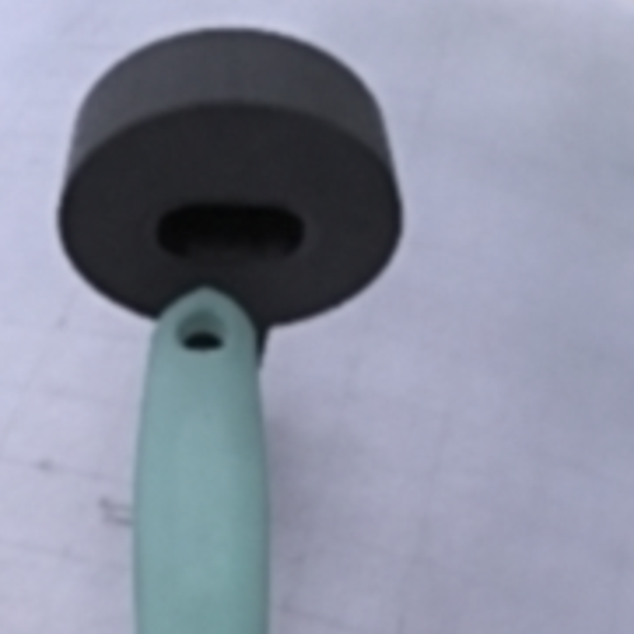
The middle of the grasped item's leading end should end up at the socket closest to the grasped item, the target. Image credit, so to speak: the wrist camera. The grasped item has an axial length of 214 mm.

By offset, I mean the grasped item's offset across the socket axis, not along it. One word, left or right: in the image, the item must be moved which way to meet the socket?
right

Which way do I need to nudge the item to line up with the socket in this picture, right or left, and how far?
Right, 3 mm

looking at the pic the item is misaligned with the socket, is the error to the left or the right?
to the left

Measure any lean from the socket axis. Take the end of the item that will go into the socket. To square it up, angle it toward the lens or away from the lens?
Away from the lens

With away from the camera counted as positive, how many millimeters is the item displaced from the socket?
10 mm

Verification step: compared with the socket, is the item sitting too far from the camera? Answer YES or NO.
YES
